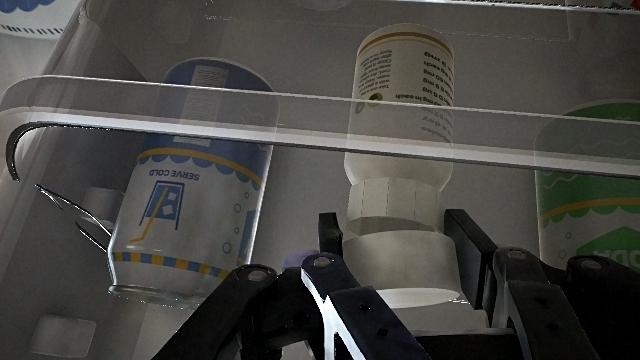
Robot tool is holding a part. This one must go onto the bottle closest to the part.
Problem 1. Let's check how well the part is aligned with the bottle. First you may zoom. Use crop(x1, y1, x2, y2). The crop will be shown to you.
crop(300, 130, 490, 320)
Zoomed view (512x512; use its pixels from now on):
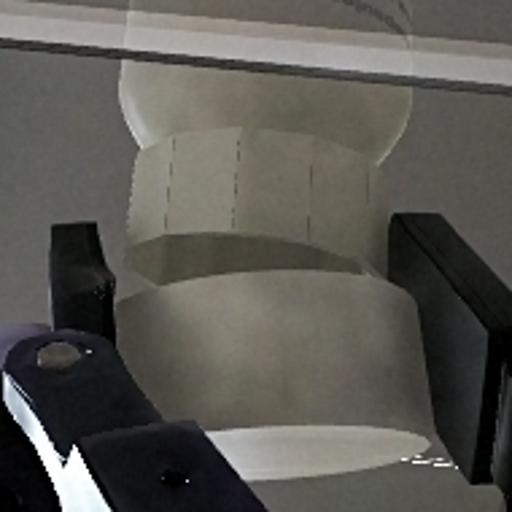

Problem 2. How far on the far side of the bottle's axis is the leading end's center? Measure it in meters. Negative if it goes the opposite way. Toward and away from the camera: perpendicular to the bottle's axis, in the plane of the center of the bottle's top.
-0.0054

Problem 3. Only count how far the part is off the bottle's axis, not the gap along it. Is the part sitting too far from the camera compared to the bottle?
No

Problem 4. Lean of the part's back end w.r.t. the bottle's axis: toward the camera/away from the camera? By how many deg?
2° toward

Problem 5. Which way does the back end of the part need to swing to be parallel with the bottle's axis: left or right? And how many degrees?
10° left

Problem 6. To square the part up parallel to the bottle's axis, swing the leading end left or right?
Right
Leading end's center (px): (251, 319)
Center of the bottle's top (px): (250, 275)
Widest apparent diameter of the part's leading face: 324 px
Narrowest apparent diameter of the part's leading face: 87 px
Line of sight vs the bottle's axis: 74°
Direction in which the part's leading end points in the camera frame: [-0.03, -0.90, 0.43]
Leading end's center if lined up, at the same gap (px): (245, 328)
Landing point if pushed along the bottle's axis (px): (255, 265)
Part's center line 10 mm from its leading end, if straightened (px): (245, 391)
